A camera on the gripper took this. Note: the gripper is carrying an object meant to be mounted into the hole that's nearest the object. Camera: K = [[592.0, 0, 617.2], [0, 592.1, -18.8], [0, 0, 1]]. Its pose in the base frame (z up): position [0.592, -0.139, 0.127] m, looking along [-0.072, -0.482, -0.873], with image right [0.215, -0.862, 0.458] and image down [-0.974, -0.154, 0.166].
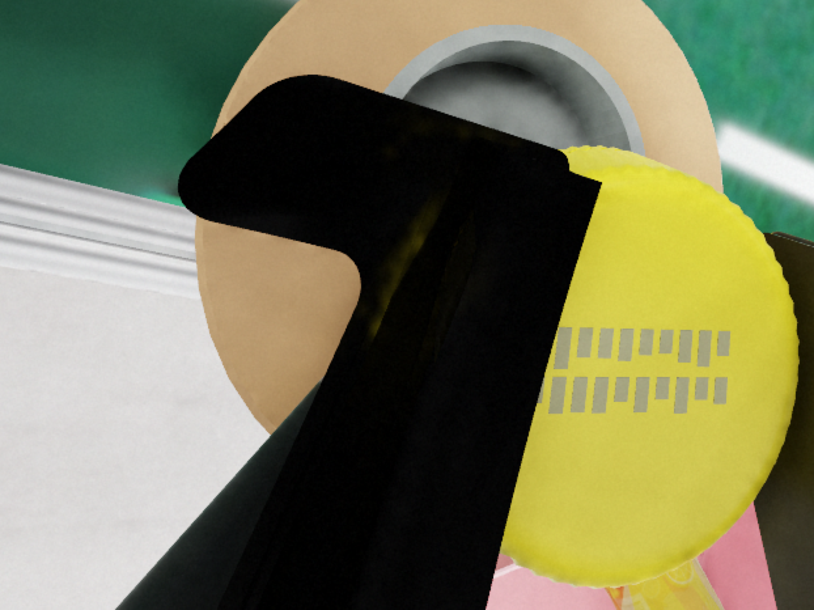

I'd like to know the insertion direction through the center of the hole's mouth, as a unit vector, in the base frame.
[-0.50, 0.00, -0.87]
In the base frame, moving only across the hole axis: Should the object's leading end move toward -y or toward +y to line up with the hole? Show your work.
Move toward the bottom of the picture ≈ -13.4 mm, along [-0.87, 0.02, 0.50]
Move further from the camera ≈ -5.3 mm, along [-0.01, -1.00, 0.01]
y: -13.4 × 0.02 + -5.3 × -1.0 = 5.0 mm
=> +y
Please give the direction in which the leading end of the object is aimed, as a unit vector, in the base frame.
[-0.30, -0.26, -0.92]
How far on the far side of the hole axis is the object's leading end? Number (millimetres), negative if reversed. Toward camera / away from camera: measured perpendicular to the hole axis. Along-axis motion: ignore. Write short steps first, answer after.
Leading end at [585, 292], hole at [519, 171]
Gap along the axis ≈ 7.5 mm
Pushed straight in, it lands at [556, 288]
Its miss has a component of 39.9 px further from the camera
Scale that way ≈ 7.52 px/mm
Offset = 39.9 / 7.52 = 5.3 mm
=> 5.3
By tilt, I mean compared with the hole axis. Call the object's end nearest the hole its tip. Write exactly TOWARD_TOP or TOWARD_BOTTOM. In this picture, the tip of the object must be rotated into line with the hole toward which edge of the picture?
TOWARD_BOTTOM
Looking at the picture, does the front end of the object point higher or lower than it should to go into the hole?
higher
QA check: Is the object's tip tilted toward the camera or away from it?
The tip is tilted 15° away from the camera.
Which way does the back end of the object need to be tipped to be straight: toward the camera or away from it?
The back end needs to be tipped away from the camera.
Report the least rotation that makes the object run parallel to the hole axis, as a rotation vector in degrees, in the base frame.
[13, 12, -8]
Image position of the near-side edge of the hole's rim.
[376, 169]
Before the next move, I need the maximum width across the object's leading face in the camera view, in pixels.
317 px
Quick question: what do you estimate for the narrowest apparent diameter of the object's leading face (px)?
275 px
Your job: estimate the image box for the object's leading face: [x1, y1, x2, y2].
[435, 146, 716, 456]
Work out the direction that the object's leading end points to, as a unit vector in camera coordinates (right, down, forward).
[-0.26, 0.18, 0.95]
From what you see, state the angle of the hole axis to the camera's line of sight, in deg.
22 deg
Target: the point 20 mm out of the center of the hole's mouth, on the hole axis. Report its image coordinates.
[594, 153]
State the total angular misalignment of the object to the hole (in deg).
19 deg
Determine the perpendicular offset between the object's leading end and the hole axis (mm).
14.5 mm
